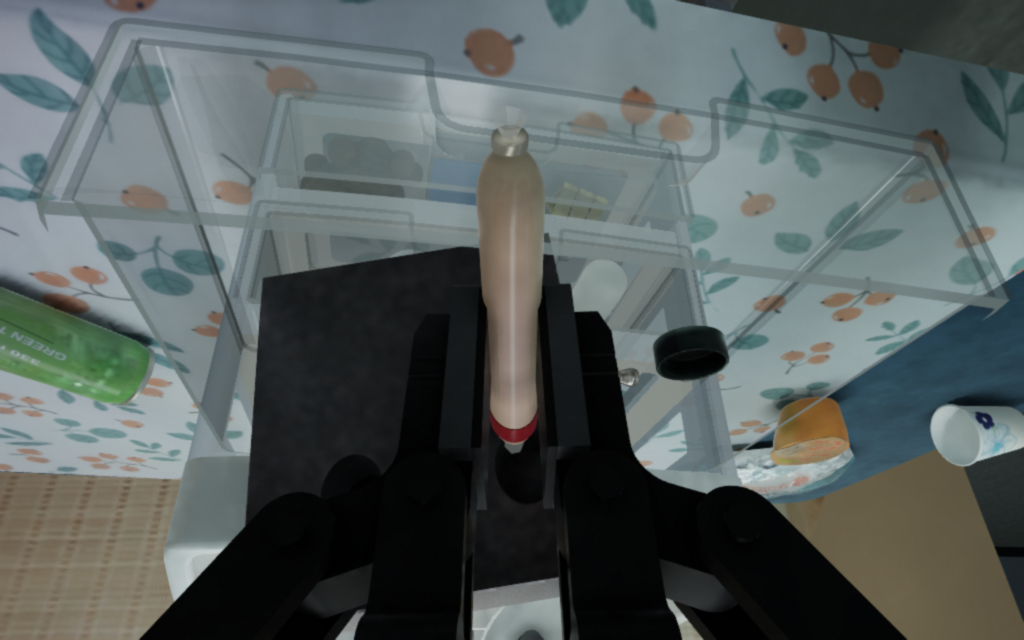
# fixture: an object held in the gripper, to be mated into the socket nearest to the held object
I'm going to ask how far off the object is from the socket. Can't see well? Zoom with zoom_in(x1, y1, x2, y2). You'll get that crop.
zoom_in(360, 220, 670, 530)
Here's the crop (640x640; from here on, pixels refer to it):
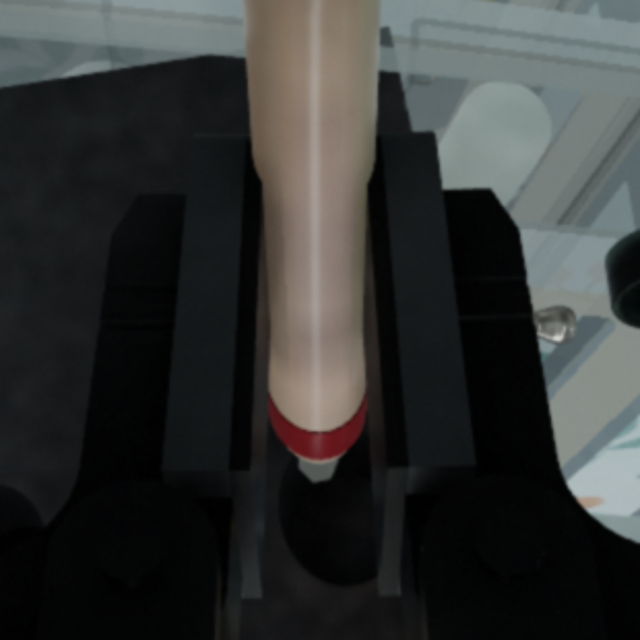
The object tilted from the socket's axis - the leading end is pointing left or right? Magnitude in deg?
Left, 5 degrees
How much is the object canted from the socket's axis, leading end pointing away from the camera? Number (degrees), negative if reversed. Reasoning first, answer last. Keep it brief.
If it were straight, the object would be seen about 20° from end-on
It's seen about 30° from end-on
Its back end leans 30 - 20 = 10° away from the camera, so its leading end points towards the camera
=> -10
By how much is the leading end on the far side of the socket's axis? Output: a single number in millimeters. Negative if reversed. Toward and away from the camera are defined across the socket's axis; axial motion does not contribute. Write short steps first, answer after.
Leading end at [318, 458], socket at [343, 504]
Gap along the axis ≈ 3.6 mm
Pushed straight in, it lands at [320, 468]
Its miss has a component of 39.4 px away from the camera
Scale that way ≈ 7.87 px/mm
Offset = 39.4 / 7.87 = 5.0 mm
=> 5.0
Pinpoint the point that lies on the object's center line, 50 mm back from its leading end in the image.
[315, 183]
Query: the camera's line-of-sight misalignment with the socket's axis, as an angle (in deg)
18 degrees
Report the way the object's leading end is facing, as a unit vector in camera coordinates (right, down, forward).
[0.01, 0.66, 0.75]
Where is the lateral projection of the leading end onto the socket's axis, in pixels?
[341, 495]
